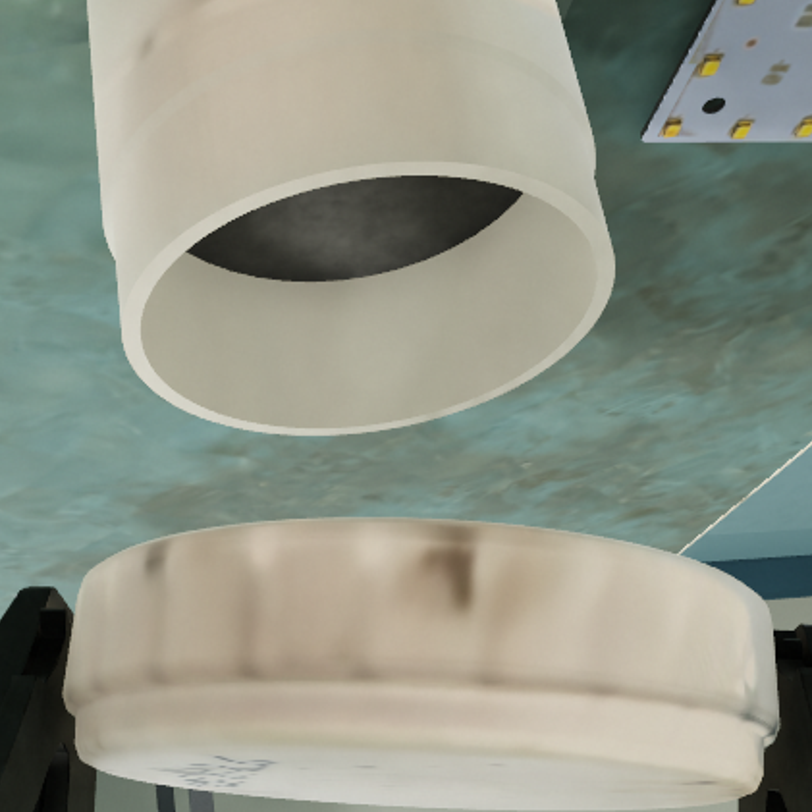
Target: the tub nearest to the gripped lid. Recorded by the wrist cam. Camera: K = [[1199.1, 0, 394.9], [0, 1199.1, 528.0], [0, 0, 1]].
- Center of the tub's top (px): [372, 323]
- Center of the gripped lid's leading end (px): [422, 614]
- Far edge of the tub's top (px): [390, 429]
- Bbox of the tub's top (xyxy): [119, 161, 612, 435]
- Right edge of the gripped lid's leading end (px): [761, 625]
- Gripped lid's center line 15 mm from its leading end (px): [415, 776]
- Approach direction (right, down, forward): [-0.15, -0.92, 0.36]
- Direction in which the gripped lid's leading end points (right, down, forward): [0.05, -0.96, 0.29]
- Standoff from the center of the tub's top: 34.9 mm
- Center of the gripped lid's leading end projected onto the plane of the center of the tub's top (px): [368, 297]
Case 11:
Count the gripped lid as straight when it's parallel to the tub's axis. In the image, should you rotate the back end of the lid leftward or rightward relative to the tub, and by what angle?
Rightward, 12°
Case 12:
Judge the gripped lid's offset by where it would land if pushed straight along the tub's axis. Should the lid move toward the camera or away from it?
away
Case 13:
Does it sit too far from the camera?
No.
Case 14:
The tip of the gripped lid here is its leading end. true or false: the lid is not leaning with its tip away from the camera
true
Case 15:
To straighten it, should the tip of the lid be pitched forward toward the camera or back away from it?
The tip should be pitched back away from the camera.
